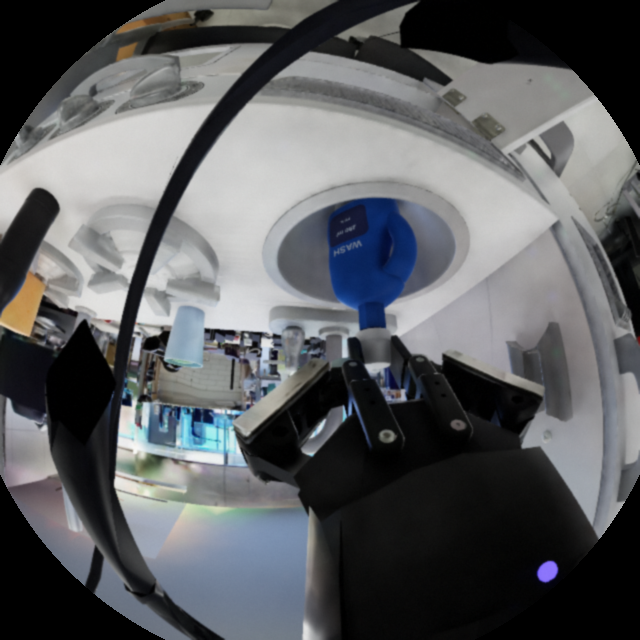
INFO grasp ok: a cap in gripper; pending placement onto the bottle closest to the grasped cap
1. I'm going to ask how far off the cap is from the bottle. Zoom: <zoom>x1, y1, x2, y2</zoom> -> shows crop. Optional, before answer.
<zoom>320, 310, 420, 410</zoom>
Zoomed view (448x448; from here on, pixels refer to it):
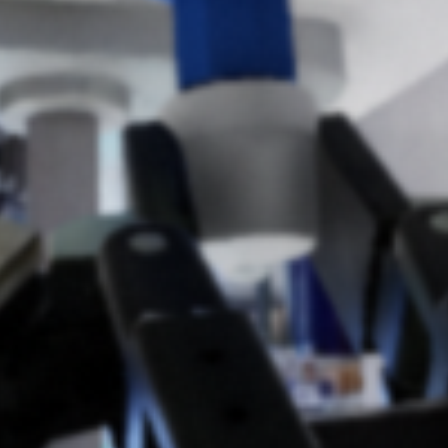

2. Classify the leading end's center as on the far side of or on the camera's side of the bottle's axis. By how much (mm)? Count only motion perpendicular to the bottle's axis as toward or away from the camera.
Hard to tell from this view: somewhere between 11 mm to the camera's side and 1 mm to the camera's side. I'd look again from closer, or from another side.
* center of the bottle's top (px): (237, 93)
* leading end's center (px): (236, 108)
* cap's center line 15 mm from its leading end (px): (244, 201)
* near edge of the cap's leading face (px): (234, 79)
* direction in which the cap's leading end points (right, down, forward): [-0.01, -0.92, 0.40]
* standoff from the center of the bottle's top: 3 mm
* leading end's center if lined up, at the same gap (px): (239, 112)
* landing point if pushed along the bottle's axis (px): (235, 89)
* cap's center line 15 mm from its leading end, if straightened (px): (243, 202)
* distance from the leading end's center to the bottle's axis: 2 mm
